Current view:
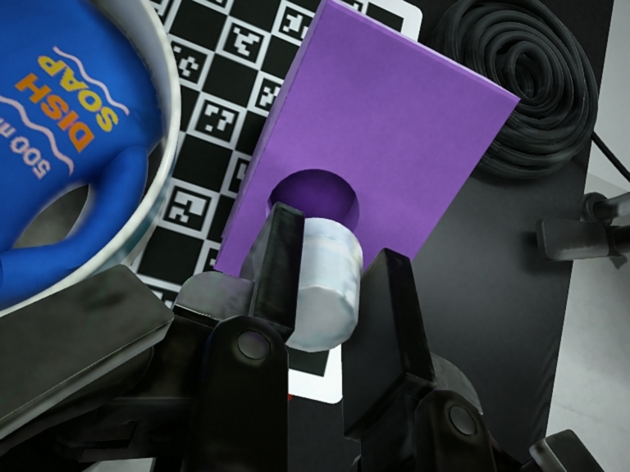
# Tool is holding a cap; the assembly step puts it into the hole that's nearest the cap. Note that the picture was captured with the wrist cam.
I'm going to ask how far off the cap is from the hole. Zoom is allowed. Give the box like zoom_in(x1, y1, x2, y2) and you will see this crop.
zoom_in(190, 100, 460, 370)
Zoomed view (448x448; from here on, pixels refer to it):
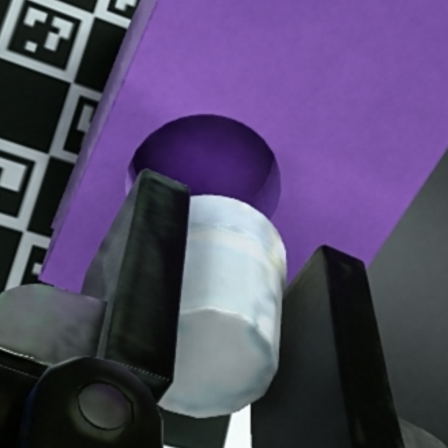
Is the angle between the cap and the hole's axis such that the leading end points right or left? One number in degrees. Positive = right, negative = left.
1
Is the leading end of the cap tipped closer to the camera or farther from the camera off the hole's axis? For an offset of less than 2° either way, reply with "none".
none
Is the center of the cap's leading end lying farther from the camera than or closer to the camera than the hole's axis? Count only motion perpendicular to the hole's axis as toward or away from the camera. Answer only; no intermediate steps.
Farther
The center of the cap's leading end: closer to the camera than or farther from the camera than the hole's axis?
Farther
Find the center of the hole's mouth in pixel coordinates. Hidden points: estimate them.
(203,187)
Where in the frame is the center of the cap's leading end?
(205,263)
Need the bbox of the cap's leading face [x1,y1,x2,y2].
[126, 192, 285, 326]
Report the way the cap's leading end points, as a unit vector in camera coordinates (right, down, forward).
[0.00, -0.51, 0.86]
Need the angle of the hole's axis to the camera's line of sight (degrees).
27°
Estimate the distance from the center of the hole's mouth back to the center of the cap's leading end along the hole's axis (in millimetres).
19.0 mm
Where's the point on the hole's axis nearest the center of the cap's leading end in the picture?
(204,244)
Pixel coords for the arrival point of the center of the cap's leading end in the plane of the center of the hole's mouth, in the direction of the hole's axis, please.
(205,205)
